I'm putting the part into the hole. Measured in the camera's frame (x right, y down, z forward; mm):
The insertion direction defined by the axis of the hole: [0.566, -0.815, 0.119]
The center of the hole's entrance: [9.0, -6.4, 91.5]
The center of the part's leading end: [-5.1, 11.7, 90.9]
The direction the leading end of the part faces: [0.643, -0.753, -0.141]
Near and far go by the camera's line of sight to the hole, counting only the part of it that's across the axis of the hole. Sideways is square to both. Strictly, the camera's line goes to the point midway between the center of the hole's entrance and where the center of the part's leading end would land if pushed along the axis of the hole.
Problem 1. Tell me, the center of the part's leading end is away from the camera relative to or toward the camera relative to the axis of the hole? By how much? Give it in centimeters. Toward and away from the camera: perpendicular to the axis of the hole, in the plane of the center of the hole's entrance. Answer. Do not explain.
away, 0.2 cm

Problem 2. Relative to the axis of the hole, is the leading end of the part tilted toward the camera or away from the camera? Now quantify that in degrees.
toward, 15°

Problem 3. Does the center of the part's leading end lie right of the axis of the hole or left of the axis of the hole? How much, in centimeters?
left, 0.1 cm

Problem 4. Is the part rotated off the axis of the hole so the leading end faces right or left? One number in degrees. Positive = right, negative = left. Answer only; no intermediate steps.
6
